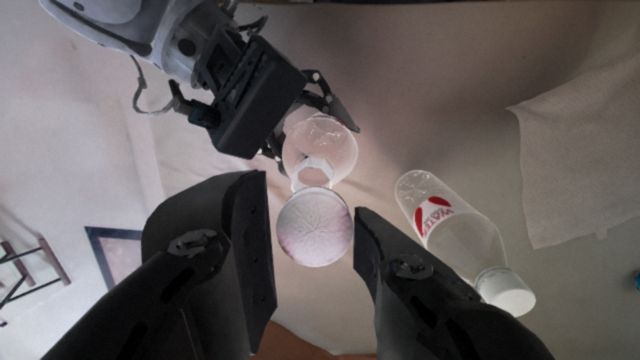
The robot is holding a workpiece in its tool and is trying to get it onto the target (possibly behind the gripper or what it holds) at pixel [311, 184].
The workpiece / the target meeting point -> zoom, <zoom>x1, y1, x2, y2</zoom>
<zoom>220, 120, 390, 290</zoom>
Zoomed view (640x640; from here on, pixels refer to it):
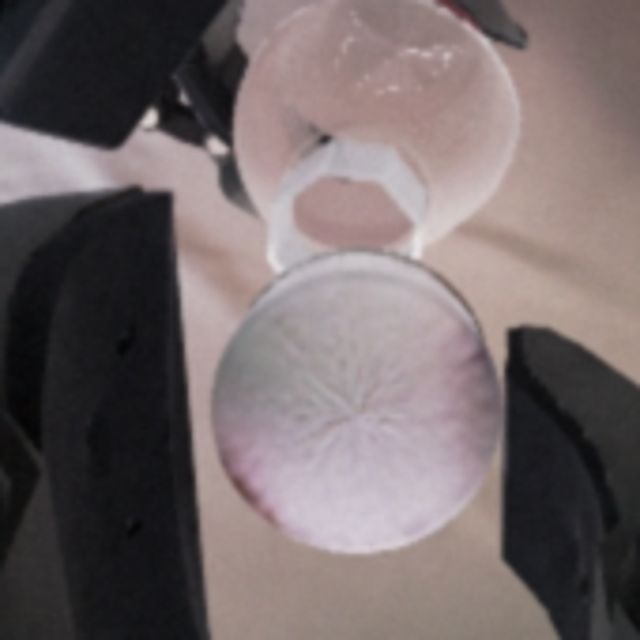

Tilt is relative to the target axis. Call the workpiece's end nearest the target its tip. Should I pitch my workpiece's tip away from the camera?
No.

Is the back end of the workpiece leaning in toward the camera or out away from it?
toward

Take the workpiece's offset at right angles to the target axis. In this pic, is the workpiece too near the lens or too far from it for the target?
Too far

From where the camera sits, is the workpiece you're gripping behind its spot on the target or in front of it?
Behind

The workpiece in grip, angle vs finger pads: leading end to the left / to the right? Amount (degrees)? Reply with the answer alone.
0°

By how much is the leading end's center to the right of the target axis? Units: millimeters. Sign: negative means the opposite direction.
7

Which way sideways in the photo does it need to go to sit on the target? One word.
left
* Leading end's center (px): (359, 375)
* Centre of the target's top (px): (344, 243)
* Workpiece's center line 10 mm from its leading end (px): (357, 396)
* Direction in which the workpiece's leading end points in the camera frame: [0.01, -0.08, 1.00]
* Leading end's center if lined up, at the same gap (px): (314, 345)
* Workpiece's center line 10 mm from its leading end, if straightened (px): (351, 419)
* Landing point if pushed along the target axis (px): (379, 267)
